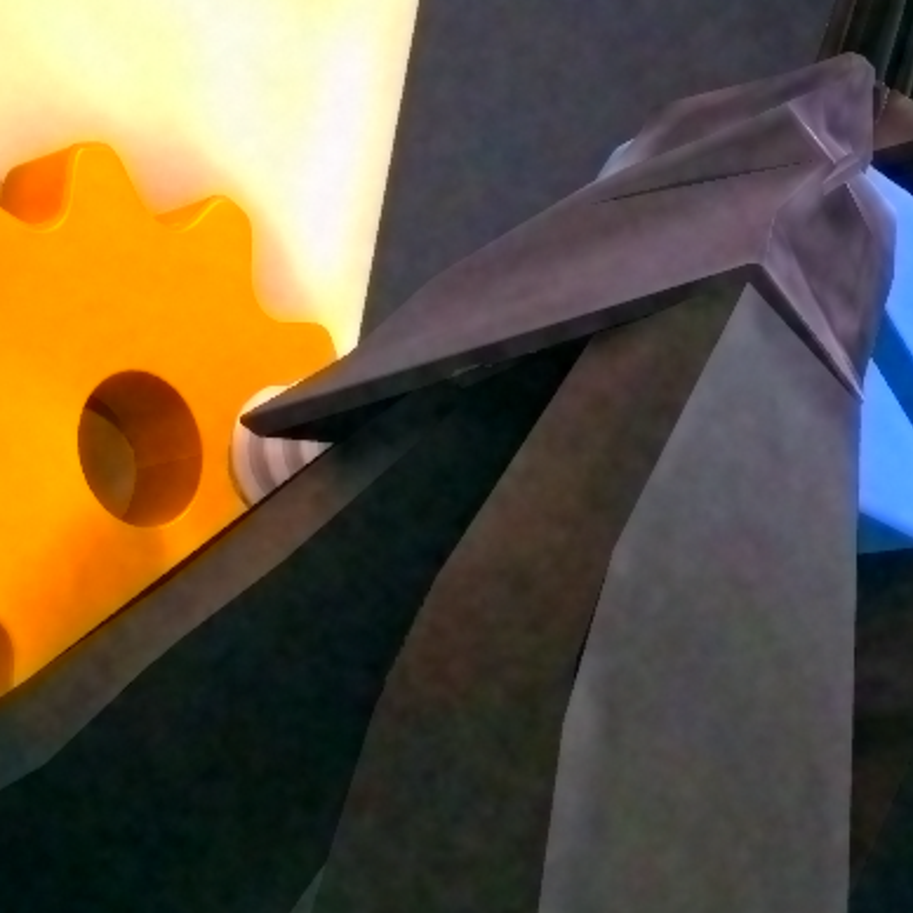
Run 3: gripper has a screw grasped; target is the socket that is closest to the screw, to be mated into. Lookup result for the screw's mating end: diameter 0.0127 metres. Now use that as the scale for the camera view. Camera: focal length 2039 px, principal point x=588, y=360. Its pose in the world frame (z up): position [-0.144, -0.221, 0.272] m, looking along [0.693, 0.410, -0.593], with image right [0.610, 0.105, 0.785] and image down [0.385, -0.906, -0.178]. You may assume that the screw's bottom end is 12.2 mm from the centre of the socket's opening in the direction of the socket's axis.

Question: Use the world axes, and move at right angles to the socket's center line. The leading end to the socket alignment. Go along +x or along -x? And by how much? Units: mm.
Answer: -x, 3.6 mm
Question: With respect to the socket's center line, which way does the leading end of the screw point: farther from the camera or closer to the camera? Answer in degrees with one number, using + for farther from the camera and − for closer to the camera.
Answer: 1.7
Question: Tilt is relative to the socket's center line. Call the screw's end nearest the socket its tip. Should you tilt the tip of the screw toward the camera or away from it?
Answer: toward
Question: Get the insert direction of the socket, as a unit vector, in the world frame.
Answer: [0.00, 0.00, -1.00]
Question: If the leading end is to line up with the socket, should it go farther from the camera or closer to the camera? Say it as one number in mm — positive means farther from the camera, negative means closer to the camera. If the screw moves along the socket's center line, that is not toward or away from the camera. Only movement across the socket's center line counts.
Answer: -2.7
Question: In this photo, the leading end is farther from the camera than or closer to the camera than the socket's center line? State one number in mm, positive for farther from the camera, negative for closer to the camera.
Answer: 2.7
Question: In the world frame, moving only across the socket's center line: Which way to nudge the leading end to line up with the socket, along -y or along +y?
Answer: +y
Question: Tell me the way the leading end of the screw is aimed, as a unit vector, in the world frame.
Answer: [0.02, 0.03, -1.00]
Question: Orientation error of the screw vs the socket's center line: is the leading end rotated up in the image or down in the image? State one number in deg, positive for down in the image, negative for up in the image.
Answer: -0.9
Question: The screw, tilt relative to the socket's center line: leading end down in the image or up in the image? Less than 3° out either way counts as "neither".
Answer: neither
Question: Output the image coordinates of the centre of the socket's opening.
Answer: x=142, y=448
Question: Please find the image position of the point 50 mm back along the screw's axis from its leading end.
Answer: x=766, y=355
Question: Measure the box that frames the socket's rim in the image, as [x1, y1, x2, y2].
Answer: [79, 371, 202, 527]
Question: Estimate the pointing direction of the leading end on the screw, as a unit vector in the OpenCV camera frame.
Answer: [-0.77, 0.16, 0.62]
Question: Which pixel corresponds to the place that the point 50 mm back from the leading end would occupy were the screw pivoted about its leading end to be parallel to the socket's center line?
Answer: x=775, y=341
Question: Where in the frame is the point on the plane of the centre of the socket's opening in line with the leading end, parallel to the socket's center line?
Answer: x=172, y=473
